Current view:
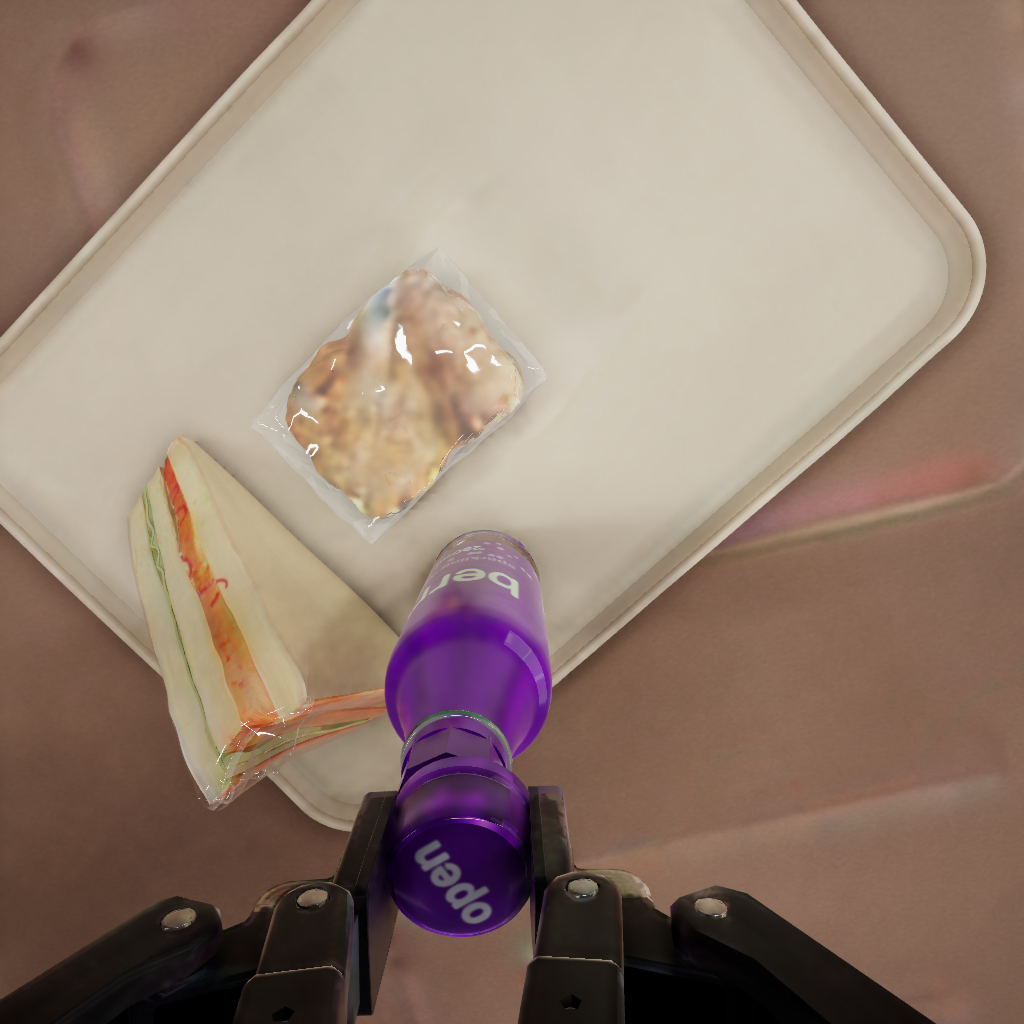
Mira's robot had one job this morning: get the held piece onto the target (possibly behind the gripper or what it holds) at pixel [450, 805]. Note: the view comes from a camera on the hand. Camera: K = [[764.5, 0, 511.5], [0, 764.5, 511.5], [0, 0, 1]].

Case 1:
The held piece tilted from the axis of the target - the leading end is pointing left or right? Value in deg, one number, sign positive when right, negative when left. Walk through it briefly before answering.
Leading end at (464, 818)
10 mm back along its center line: (461, 852)
If it were straight, that would be at (461, 847)
The difference has a component of 1.3 px right
At about 5.17 px/mm, that's 1.3 / 5.17 = 0.3 mm
Its tail end leans asin(0.3 / 10) = 2° that way, so its leading end points left
So: -2
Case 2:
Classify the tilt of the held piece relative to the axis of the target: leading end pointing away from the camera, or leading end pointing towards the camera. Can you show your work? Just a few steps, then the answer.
If it were straight, the held piece would be seen about 32° from end-on
It's seen about 37° from end-on
Its tail end leans 37 - 32 = 5° away from the camera, so its leading end points towards the camera
So: towards
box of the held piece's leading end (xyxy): [393, 756, 535, 877]
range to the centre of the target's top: 17.3 cm
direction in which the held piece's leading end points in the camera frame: [-0.01, -0.26, 0.96]
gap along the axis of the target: 4.0 mm
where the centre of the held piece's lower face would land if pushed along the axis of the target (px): (466, 807)
